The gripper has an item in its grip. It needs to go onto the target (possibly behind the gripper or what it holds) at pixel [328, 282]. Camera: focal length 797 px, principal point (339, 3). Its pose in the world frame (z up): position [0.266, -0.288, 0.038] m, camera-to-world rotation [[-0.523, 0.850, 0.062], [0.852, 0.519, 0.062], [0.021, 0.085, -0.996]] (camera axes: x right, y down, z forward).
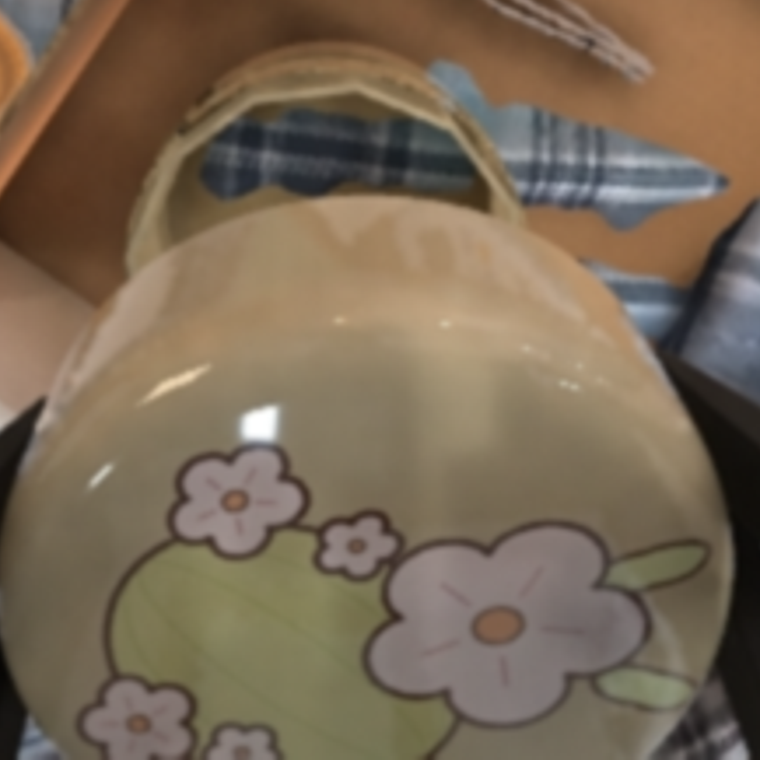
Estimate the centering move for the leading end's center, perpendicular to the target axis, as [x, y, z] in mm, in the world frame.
[-2.8, -5.6, 0.0]

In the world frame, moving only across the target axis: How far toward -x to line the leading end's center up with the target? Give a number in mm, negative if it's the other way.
3

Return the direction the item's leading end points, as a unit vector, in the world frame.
[-0.17, -0.12, -0.98]

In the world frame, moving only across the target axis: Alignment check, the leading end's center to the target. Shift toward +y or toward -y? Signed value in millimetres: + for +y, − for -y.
-6

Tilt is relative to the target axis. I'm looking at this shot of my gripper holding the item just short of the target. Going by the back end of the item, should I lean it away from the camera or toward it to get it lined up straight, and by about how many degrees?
Toward the camera, 12°

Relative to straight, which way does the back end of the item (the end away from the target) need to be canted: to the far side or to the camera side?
Camera side

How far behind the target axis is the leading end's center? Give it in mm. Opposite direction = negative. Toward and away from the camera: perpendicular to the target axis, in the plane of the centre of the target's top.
5

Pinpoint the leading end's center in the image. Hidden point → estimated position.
(359, 473)

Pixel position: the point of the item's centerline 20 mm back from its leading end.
(371, 652)

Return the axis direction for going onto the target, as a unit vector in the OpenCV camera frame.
[-0.02, -0.08, 1.00]

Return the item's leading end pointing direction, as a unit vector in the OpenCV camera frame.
[-0.03, -0.29, 0.96]

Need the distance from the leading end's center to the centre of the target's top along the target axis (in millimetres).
41 mm

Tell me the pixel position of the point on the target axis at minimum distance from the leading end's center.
(331, 431)

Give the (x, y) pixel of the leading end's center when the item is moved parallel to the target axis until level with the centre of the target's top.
(348, 312)
